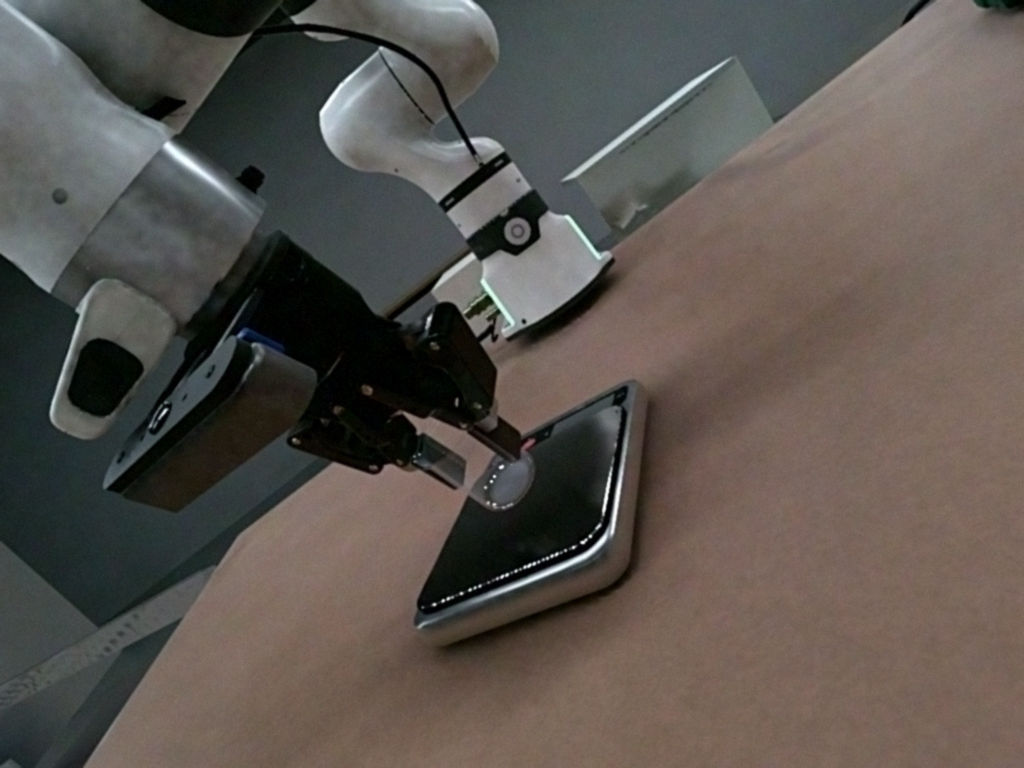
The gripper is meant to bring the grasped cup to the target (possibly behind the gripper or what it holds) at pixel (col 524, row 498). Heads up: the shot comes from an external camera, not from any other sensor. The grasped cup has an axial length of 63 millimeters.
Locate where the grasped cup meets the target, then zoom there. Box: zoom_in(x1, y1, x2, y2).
zoom_in(280, 290, 710, 720)
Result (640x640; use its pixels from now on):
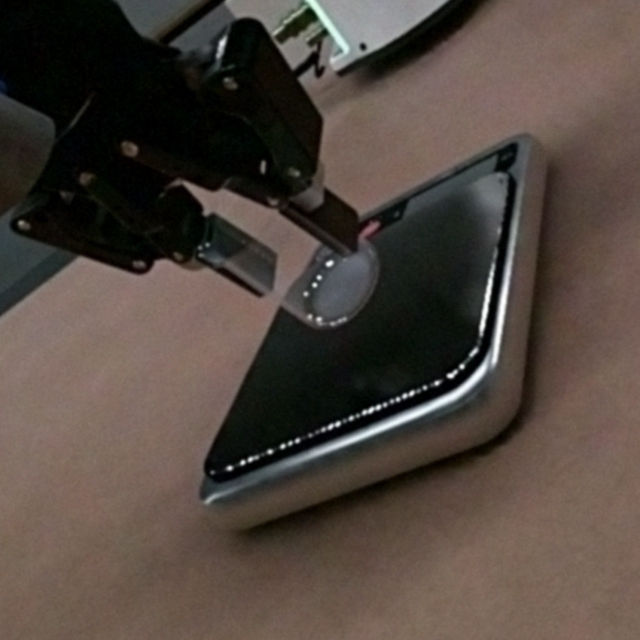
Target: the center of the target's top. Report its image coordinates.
[364, 310]
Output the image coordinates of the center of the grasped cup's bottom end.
[344, 287]
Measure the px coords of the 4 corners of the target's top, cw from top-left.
[293, 273], [515, 159], [478, 369], [189, 486]
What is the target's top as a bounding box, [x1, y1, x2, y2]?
[189, 159, 515, 486]
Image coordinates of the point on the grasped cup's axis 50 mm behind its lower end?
[263, 226]
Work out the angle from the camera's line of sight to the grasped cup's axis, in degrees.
55 degrees
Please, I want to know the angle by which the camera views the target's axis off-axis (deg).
67 degrees
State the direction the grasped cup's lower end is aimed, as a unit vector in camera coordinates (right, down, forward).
[0.66, 0.57, 0.49]
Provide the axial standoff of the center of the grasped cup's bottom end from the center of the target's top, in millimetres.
14 mm
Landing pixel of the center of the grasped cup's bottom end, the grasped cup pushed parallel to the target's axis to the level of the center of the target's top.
[363, 310]
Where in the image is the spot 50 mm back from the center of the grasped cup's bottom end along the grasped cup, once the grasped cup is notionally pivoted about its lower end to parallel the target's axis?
[273, 200]
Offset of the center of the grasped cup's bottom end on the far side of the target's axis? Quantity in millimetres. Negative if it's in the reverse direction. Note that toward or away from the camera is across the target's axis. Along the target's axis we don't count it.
1
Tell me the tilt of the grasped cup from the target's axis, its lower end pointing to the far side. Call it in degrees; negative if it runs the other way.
15
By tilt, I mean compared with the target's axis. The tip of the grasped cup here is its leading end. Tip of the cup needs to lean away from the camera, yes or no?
No
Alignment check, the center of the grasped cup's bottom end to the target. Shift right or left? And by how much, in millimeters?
0 mm
